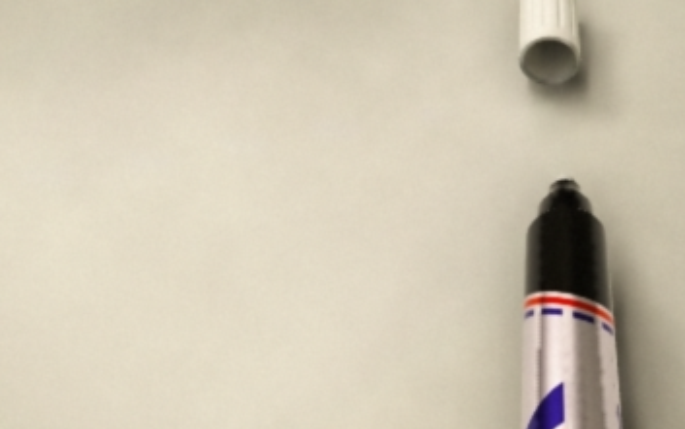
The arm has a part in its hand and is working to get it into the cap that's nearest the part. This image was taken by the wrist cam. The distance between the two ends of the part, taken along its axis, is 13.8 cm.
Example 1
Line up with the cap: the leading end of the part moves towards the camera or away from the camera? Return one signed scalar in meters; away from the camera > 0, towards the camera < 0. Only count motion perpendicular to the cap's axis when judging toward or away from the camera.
-0.0019
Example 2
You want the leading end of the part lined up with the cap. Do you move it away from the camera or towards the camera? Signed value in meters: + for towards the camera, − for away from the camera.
0.0019
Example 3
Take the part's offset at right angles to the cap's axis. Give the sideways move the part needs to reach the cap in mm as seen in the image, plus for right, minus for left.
-2.3 mm
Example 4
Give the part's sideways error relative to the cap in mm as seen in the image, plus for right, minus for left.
+2.3 mm
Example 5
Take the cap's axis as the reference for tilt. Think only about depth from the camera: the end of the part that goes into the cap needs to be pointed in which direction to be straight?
Toward the camera
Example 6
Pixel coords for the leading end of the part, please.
(564, 176)
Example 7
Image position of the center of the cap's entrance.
(549, 61)
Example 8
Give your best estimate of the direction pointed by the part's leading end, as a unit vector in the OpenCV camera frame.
[-0.01, -0.65, 0.76]
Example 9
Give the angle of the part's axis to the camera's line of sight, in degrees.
33 deg
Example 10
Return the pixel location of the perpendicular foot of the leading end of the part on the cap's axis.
(552, 170)
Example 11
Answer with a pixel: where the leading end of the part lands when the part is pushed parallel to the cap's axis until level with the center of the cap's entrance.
(560, 68)
